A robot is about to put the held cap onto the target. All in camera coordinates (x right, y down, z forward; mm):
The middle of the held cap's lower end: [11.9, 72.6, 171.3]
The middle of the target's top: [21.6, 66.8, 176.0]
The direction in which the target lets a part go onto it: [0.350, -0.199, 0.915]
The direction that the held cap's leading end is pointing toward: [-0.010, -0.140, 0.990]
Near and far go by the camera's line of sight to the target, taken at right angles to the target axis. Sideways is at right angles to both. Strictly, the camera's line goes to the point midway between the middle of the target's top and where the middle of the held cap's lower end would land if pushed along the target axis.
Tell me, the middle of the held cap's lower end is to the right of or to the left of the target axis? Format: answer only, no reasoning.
Left
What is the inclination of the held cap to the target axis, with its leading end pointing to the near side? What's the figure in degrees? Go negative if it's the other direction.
-12
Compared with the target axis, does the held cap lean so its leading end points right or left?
Left
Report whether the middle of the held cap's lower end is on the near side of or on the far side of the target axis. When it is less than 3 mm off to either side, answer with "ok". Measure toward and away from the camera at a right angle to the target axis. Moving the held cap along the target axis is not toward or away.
Far side
